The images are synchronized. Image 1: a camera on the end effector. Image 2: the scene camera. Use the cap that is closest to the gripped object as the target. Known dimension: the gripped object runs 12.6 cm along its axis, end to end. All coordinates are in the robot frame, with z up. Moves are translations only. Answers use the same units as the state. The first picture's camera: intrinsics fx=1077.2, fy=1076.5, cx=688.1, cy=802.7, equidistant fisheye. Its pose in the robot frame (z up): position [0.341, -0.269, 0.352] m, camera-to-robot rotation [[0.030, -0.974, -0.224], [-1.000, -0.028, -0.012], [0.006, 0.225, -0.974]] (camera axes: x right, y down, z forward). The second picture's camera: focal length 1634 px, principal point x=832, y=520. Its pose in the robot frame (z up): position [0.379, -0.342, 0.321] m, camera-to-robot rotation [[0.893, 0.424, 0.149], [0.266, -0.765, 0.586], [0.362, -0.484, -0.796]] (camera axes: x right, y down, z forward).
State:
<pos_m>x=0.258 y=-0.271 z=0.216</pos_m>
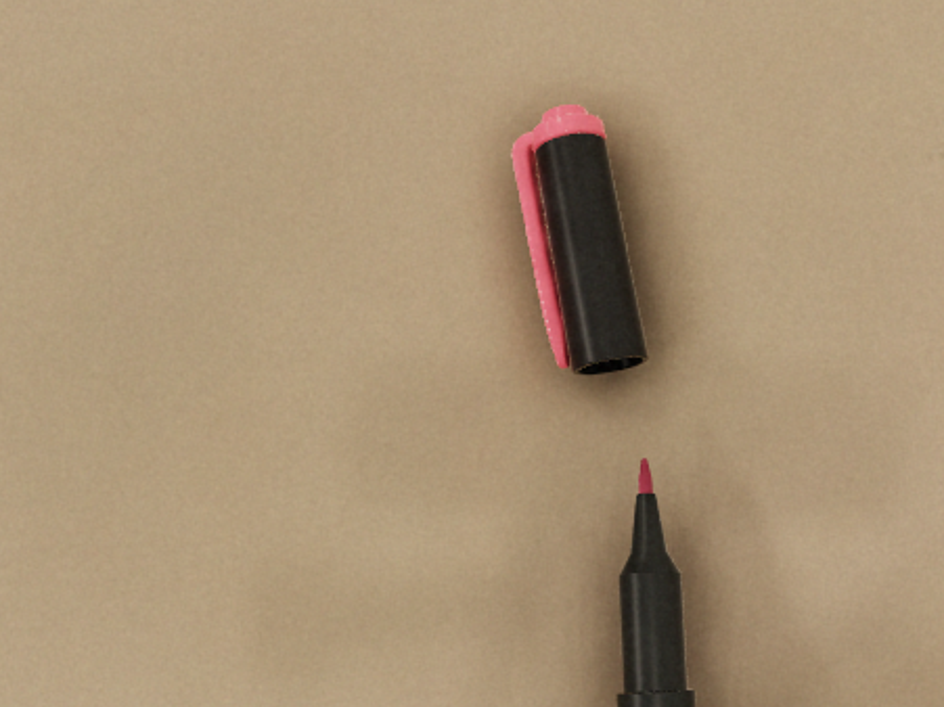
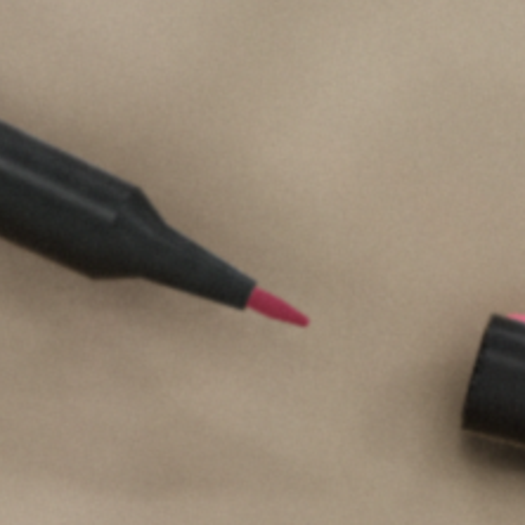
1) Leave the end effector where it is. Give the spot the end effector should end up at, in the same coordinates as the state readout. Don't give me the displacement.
x=0.258 y=-0.271 z=0.216
